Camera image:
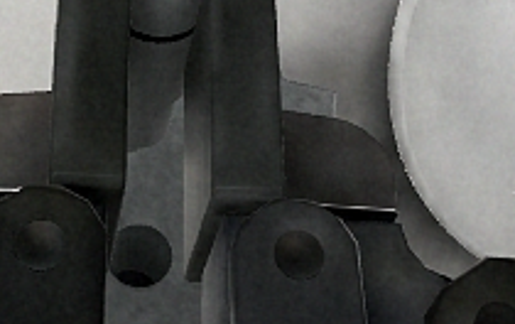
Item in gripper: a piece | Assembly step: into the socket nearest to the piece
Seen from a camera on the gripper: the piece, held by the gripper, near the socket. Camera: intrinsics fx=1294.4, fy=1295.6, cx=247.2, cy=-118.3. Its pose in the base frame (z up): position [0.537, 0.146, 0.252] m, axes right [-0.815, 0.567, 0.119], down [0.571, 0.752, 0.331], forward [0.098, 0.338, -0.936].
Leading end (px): (129, 148)
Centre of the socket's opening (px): (139, 255)
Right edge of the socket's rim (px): (172, 261)
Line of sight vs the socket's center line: 24.7°
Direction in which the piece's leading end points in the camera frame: [-0.15, 0.67, 0.73]
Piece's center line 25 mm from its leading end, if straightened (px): (148, 46)
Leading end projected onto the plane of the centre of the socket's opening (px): (111, 253)

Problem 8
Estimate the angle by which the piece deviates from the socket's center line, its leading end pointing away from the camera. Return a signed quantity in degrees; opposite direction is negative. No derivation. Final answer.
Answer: -2.1

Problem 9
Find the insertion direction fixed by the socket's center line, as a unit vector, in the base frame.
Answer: [0.57, 0.65, -0.51]

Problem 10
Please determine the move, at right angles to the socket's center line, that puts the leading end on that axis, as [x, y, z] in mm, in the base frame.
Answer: [-3.2, 2.9, 0.2]
